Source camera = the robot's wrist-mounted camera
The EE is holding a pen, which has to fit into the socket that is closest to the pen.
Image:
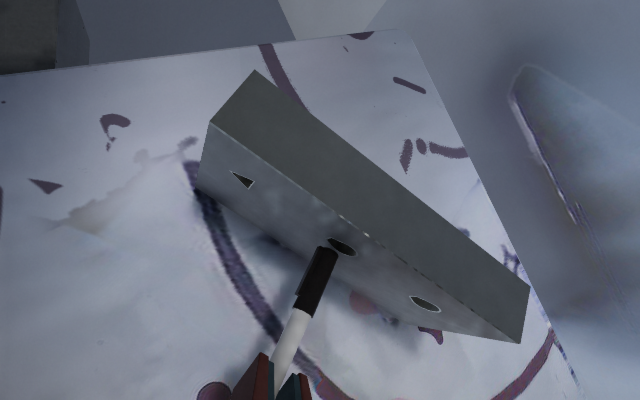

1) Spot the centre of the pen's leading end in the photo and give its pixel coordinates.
[328, 250]
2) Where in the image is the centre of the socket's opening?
[341, 247]
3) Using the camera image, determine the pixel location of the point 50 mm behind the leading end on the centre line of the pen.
[285, 345]
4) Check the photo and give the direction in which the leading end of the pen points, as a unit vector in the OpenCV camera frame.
[0.41, -0.77, 0.49]
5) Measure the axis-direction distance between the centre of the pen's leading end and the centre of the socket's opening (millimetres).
4.0 mm
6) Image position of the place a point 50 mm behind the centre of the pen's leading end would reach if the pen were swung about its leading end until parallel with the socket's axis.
[281, 344]
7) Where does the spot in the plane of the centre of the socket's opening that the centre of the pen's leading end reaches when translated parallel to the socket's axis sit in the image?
[332, 244]
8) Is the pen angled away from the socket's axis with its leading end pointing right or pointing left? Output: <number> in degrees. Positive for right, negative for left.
-2
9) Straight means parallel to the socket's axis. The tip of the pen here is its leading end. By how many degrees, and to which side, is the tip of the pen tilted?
2° to the left
